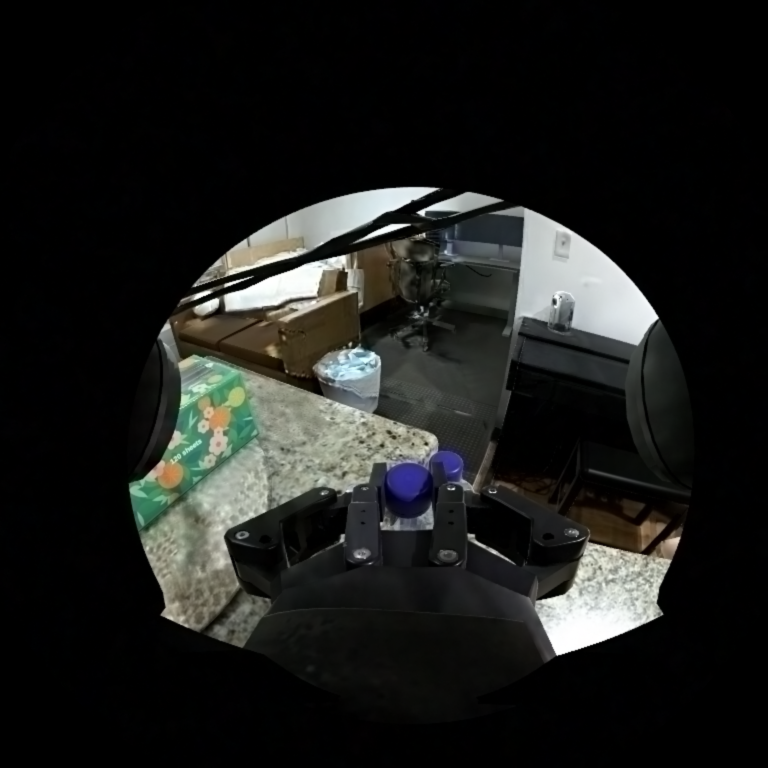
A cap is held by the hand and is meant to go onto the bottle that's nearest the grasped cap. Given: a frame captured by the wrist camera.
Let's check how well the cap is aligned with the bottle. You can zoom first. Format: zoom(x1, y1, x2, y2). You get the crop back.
zoom(350, 460, 460, 570)
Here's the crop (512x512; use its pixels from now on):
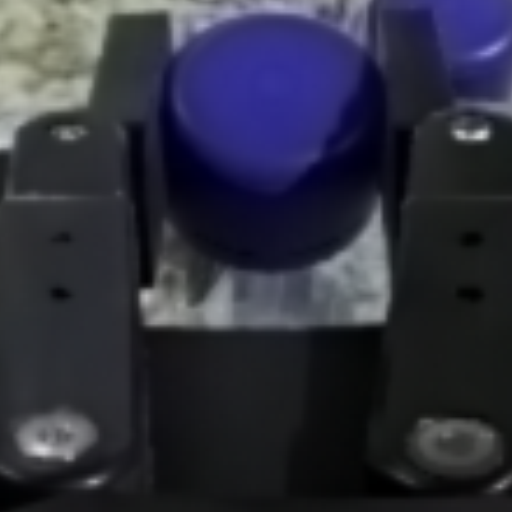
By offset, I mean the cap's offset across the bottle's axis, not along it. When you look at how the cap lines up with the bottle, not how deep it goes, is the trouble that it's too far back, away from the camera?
Yes
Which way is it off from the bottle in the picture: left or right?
Left
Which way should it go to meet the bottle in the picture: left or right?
Right
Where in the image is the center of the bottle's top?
[276, 320]
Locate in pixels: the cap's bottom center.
[268, 184]
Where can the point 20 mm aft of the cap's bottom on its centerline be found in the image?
[273, 86]
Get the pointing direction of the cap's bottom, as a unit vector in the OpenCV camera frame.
[0.02, 0.86, 0.52]
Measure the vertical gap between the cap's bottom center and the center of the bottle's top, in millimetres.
31 mm
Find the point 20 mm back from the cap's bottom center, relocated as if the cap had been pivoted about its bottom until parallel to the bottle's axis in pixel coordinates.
[273, 87]
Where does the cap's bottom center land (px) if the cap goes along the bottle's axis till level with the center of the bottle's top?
[262, 305]
